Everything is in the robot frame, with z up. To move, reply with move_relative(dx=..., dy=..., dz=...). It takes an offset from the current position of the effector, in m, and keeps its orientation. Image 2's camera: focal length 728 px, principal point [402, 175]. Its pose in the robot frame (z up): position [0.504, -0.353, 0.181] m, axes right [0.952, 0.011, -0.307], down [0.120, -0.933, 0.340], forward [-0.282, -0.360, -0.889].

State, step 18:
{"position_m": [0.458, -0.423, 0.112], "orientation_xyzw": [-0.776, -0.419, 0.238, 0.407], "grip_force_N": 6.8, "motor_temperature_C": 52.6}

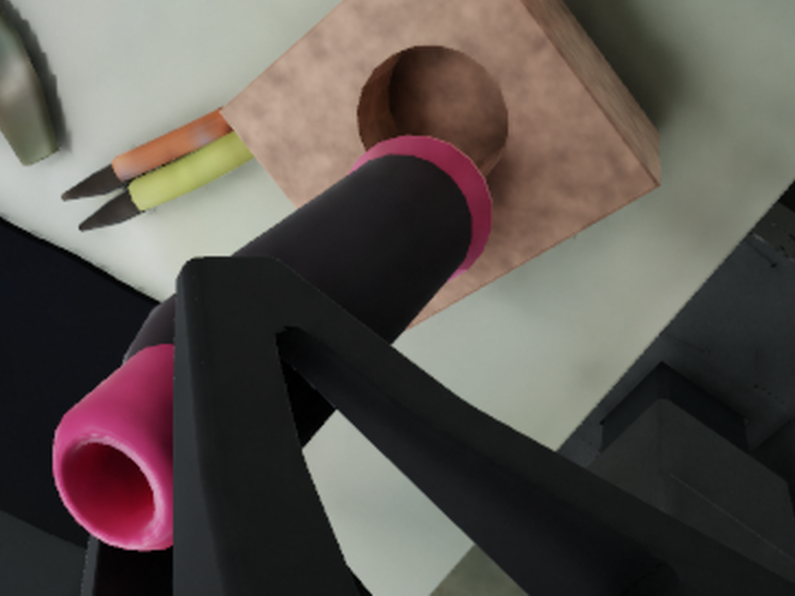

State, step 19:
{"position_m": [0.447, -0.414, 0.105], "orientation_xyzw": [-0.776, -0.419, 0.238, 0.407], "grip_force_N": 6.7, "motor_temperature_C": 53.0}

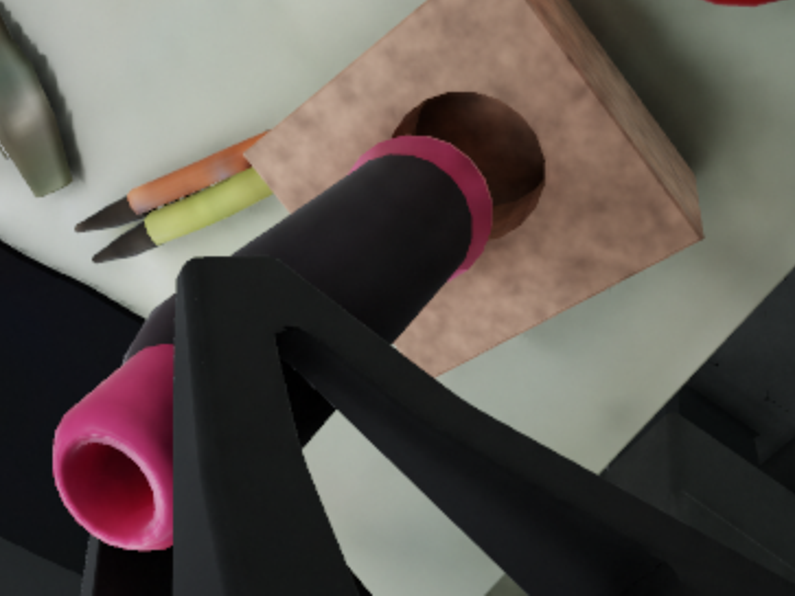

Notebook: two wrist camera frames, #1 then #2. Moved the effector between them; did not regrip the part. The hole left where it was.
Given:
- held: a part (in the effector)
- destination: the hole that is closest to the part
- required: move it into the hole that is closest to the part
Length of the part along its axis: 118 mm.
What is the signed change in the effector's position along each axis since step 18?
[-0.011, 0.009, -0.007]
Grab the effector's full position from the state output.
[0.447, -0.414, 0.105]
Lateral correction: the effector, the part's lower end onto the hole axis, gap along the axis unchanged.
move_relative(dx=0.011, dy=0.011, dz=0.000)
